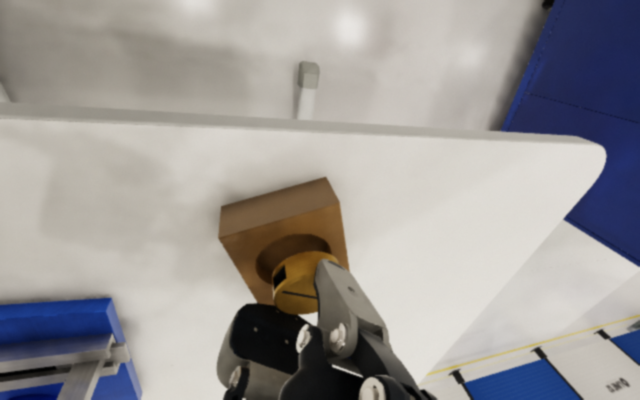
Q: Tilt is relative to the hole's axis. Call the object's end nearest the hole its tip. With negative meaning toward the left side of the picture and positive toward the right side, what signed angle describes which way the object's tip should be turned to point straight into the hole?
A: -3°

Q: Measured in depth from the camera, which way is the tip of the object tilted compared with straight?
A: Toward the camera

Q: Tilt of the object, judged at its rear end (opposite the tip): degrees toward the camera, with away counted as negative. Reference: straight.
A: -3°

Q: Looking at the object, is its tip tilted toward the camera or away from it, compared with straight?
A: toward

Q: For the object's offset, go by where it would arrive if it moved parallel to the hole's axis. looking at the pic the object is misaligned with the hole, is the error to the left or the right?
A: to the right

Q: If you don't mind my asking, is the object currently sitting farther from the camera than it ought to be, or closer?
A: farther

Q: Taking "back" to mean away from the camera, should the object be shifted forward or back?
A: forward
